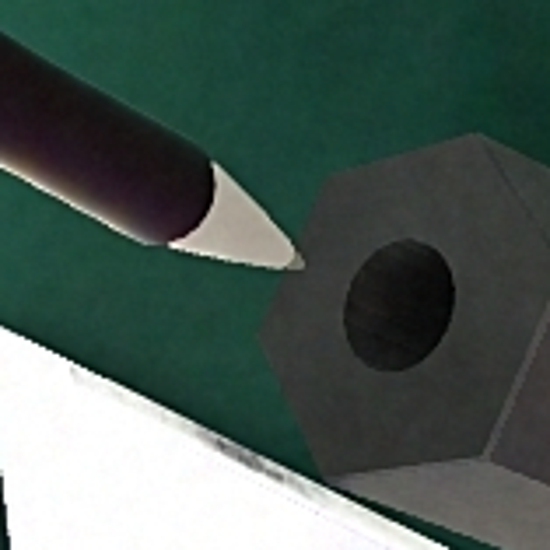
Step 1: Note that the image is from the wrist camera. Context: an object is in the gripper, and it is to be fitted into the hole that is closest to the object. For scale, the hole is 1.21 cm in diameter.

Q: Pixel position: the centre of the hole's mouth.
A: (397,305)
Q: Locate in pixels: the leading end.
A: (301,265)
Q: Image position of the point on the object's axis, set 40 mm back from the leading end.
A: (18,109)
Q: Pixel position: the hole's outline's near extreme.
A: (448,327)
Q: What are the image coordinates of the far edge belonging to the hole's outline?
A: (350,284)
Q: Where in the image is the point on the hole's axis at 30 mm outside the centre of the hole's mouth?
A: (149,196)
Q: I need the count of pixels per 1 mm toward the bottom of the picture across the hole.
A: 11.3
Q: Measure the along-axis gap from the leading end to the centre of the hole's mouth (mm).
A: 12.3 mm
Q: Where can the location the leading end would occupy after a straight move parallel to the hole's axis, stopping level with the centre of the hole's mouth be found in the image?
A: (398,307)
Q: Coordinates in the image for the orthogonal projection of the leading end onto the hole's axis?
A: (301,262)
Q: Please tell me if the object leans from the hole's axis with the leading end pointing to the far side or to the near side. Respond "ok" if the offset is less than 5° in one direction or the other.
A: Far side
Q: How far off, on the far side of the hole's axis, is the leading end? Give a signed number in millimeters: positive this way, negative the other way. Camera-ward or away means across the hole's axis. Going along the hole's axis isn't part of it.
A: -0.2
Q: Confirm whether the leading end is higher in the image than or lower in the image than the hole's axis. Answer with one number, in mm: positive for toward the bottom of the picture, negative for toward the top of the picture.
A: 0.2
